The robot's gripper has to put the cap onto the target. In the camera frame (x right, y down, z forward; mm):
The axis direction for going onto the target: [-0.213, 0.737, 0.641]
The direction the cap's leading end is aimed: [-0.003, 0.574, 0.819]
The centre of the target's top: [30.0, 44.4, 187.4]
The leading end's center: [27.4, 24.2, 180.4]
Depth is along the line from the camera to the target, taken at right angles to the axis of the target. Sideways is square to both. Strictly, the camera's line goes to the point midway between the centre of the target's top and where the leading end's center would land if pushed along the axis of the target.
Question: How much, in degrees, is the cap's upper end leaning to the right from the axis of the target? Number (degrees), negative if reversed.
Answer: -4
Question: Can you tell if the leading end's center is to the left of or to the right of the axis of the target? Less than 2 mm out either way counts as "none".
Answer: left
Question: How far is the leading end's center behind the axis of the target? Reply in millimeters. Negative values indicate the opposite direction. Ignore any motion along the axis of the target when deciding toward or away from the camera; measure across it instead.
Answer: +4.1
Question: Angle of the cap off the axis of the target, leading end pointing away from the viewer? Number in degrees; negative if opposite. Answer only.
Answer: +18
